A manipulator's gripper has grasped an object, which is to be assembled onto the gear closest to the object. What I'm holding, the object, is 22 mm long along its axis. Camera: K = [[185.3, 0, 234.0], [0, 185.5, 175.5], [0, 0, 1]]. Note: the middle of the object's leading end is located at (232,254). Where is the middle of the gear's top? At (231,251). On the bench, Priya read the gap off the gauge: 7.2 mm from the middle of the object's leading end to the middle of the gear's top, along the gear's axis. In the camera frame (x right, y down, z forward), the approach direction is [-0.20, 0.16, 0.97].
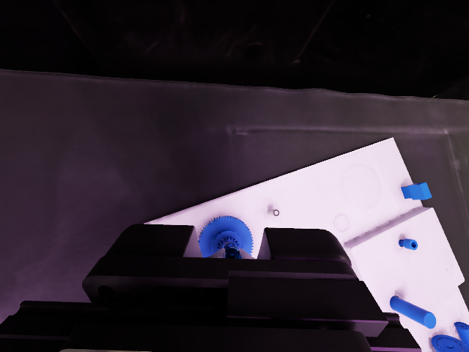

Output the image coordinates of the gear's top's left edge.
(222,252)
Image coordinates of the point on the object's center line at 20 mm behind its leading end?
(231,257)
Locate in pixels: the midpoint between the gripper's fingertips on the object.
(231,252)
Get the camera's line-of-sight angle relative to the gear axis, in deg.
17°
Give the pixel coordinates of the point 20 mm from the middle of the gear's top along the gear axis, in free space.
(235,257)
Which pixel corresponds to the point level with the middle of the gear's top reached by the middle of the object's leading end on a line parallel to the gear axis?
(230,252)
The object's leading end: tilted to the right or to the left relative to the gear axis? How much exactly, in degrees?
Right, 12°
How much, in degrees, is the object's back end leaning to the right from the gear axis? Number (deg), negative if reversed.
-12
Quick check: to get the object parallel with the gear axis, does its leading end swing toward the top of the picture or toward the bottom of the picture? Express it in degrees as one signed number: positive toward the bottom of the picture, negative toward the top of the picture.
-8
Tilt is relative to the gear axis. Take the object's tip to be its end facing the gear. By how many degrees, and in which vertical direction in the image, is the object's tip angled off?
8° down
